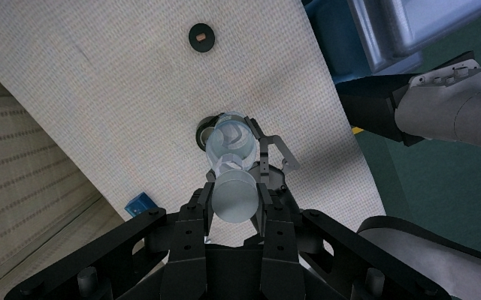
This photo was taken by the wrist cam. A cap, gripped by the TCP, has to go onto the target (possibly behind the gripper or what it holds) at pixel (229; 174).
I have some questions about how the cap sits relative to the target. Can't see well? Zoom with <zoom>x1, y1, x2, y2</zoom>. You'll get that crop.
<zoom>180, 140, 280, 240</zoom>
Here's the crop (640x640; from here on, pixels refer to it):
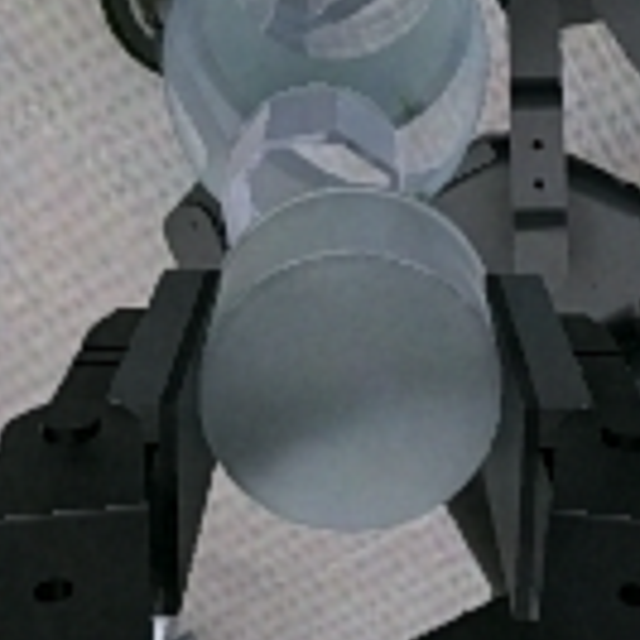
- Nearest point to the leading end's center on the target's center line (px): (307, 319)
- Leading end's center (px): (351, 318)
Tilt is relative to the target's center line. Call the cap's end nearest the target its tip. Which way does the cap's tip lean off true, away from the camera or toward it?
Away
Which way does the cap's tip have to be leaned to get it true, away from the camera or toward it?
Toward
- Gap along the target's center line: 28.2 mm
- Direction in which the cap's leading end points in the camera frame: [-0.02, -0.19, 0.98]
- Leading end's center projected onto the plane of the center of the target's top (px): (353, 218)
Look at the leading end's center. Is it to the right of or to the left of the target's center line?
Right
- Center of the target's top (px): (315, 218)
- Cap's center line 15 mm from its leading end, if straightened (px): (351, 387)
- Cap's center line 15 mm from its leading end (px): (351, 371)
